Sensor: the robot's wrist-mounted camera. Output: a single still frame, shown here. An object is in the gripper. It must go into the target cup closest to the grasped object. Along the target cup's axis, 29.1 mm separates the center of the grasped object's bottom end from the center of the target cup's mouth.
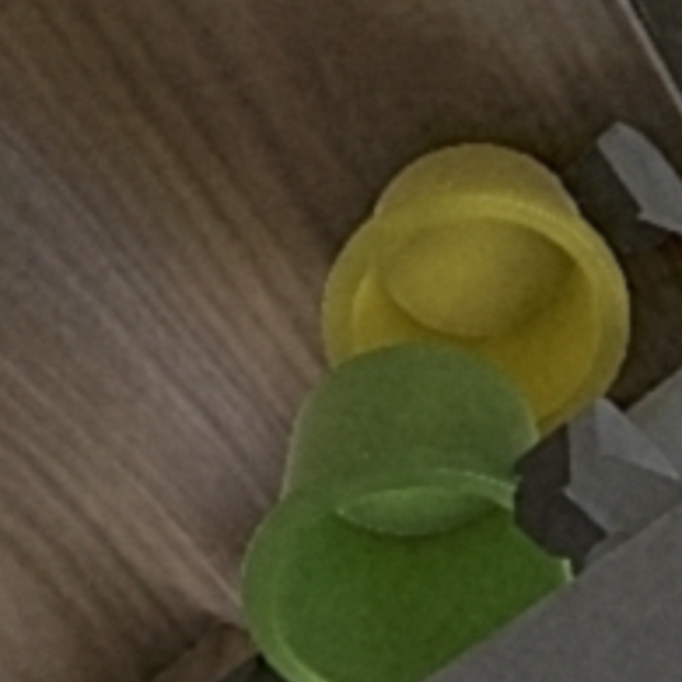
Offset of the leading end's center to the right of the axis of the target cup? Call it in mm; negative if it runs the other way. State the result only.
-9.8

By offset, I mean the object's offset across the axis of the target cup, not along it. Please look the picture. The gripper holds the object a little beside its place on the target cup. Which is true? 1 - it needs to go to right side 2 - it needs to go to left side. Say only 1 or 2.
1

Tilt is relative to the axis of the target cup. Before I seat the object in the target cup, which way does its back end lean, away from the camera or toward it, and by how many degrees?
Away from the camera, by 3.5 degrees.

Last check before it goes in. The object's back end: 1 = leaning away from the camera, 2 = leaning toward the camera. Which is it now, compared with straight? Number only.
1

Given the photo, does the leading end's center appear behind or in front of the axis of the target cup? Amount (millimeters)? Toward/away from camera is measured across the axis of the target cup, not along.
4.9 mm behind

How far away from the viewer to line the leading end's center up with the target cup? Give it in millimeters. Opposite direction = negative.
-4.9

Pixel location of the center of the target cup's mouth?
(475, 331)

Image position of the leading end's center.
(414, 443)

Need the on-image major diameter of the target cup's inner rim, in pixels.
250

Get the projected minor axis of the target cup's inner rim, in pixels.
218

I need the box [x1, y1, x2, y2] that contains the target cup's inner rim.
[351, 217, 600, 435]

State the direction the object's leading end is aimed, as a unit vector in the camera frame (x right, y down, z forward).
[-0.03, -0.58, 0.81]

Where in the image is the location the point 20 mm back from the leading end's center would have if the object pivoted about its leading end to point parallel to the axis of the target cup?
(409, 517)

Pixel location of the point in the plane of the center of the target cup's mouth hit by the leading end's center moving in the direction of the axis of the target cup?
(420, 353)

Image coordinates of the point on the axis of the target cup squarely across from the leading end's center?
(475, 419)

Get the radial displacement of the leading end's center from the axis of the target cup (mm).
10.9
